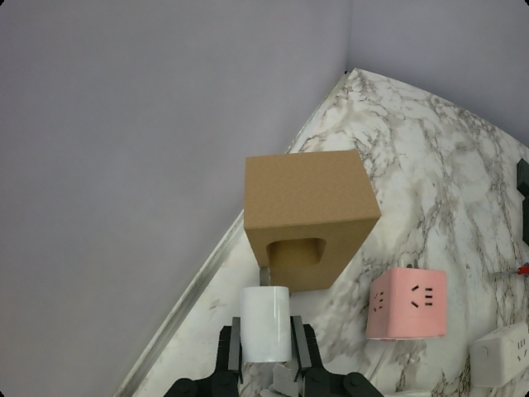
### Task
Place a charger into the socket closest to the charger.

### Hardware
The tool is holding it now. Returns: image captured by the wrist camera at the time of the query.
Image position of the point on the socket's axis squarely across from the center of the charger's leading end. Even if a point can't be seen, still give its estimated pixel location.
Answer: (295, 256)
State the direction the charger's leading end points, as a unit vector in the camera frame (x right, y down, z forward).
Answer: [-0.02, -0.82, 0.58]
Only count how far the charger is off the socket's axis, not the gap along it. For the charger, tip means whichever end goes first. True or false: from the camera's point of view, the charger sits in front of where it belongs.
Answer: False
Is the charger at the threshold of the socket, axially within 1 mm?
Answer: yes
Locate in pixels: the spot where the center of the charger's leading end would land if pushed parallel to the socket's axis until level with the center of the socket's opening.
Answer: (265, 269)
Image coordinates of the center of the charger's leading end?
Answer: (265, 269)
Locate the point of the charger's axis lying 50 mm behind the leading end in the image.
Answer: (266, 346)
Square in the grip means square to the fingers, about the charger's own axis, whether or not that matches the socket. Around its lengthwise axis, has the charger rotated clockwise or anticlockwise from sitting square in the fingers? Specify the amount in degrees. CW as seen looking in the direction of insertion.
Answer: anticlockwise, 5°
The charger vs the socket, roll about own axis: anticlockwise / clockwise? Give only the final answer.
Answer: clockwise
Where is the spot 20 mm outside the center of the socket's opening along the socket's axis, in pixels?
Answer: (298, 290)
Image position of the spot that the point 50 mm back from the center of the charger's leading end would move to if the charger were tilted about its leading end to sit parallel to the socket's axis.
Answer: (267, 346)
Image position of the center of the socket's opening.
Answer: (295, 255)
